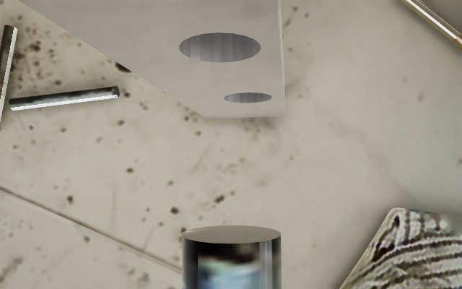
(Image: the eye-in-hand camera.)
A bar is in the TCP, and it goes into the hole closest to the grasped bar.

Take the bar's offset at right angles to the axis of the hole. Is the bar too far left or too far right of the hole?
right
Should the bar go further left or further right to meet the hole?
left
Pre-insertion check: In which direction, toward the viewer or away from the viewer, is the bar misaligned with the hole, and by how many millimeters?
Toward the viewer, 18 mm
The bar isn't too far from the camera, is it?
No, it isn't.
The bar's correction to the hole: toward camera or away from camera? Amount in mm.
Away from camera, 18 mm.
